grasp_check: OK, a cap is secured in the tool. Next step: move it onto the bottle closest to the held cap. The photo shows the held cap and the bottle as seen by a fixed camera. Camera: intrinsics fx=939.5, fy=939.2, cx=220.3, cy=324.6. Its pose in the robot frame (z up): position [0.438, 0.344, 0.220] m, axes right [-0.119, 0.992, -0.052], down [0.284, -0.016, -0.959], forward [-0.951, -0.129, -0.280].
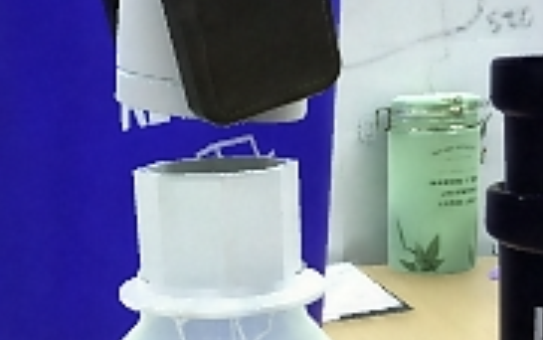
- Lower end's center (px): (210, 107)
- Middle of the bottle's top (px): (216, 165)
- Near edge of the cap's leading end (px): (210, 121)
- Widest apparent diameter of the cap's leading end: 189 px
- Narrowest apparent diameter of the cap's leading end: 27 px
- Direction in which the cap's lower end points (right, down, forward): [-0.08, 0.93, 0.36]
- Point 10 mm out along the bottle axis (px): (212, 97)
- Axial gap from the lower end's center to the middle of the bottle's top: 8 mm
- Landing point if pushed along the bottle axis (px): (213, 159)

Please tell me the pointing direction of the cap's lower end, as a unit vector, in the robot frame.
[-0.06, -0.14, -0.99]

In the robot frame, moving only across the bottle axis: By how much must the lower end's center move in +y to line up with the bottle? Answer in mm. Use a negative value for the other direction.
1

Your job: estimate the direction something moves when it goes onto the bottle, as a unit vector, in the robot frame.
[0.00, 0.00, -1.00]

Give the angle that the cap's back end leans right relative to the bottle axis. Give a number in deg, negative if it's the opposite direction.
8

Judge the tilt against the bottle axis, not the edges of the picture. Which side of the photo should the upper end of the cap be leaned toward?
The left.

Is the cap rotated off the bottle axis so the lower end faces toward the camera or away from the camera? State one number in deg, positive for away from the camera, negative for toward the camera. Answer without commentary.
5

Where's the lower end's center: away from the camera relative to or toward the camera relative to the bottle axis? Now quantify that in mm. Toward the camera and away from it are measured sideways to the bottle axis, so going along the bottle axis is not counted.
Can't tell exactly from this view: probably between 4 mm toward and 13 mm away. I'd look again from closer, or from another side.
